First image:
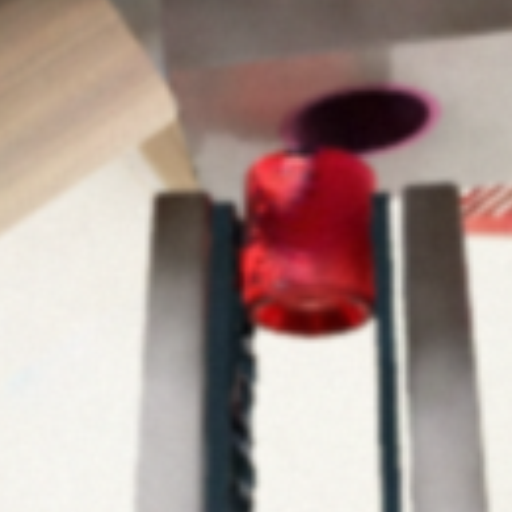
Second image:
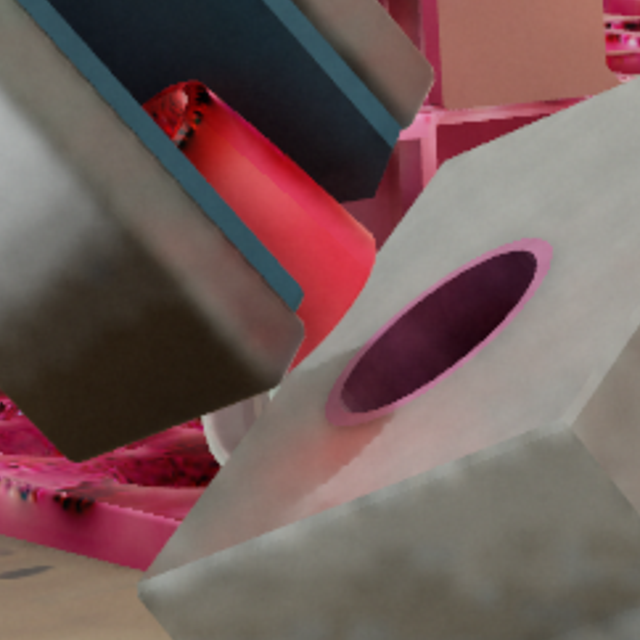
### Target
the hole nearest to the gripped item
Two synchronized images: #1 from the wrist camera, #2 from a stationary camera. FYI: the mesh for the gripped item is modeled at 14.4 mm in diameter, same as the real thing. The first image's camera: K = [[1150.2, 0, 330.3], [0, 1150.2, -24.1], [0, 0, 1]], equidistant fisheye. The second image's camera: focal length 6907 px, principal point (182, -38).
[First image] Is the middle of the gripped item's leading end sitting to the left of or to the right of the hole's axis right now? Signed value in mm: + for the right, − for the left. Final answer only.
-6.4

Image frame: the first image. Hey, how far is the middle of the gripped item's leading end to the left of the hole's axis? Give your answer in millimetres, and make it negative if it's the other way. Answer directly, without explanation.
6.4

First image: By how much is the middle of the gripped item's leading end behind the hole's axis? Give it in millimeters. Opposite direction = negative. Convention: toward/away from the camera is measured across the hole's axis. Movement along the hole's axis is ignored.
-3.0

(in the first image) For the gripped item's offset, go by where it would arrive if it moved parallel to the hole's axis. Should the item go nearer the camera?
No

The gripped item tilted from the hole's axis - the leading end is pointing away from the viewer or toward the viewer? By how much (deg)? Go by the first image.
away, 5 deg

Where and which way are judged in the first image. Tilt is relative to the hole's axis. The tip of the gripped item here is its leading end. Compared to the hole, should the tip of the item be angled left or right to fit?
Left.

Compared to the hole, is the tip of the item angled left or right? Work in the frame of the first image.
Right.
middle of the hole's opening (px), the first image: (360, 123)
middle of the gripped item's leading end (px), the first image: (310, 178)
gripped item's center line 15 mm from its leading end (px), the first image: (311, 304)
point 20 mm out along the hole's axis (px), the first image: (385, 286)
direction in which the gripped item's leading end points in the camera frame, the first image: [-0.01, -0.78, 0.63]
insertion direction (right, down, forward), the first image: [-0.12, -0.82, 0.56]
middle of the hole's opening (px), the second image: (437, 331)
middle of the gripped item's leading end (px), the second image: (300, 318)
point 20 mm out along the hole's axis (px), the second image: (256, 103)
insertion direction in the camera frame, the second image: [0.61, 0.76, 0.23]
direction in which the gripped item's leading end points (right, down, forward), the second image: [0.70, 0.67, 0.25]
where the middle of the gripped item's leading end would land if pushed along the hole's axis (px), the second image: (367, 402)
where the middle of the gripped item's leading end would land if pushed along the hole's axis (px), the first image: (303, 119)

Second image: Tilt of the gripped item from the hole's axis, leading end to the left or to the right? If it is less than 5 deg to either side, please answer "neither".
right

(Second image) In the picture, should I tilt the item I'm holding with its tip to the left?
Yes
